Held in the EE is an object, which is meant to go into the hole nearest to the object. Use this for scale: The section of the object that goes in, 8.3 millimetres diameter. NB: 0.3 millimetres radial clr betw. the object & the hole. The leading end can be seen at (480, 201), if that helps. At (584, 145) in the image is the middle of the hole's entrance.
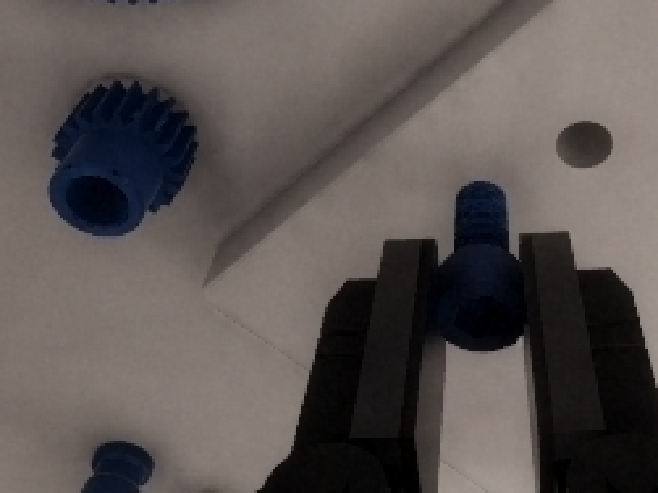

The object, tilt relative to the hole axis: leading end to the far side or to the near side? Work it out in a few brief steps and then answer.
Leading end at (480, 201)
20 mm back along its center line: (479, 278)
If it were straight, that would be at (477, 287)
The difference has a component of 7.9 px to the near side
At about 5.21 px/mm, that's 7.9 / 5.21 = 1.5 mm
Its tail end leans asin(1.5 / 20) = 4° that way, so its leading end points to the far side
=> Far side
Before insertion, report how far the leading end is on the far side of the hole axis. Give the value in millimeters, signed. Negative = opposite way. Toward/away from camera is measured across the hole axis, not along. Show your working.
Leading end at (480, 201), hole at (584, 145)
Gap along the axis ≈ 6.3 mm
Pushed straight in, it lands at (481, 177)
Its miss has a component of 27.5 px to the far side
Scale that way ≈ 4.97 px/mm
Offset = 27.5 / 4.97 = 5.5 mm
=> 5.5
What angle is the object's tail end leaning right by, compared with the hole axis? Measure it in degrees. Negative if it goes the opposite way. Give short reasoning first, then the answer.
Leading end at (480, 201)
20 mm back along its center line: (479, 278)
If it were straight, that would be at (477, 287)
The difference has a component of 2.5 px right
At about 7.01 px/mm, that's 2.5 / 7.01 = 0.4 mm
Its tail end leans asin(0.4 / 20) = 1° that way, so its leading end points left
=> 1
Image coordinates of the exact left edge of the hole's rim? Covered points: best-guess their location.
(556, 147)
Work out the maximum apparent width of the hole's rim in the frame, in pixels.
56
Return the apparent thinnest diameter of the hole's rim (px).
46
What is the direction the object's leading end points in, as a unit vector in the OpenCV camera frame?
[0.04, -0.51, 0.86]
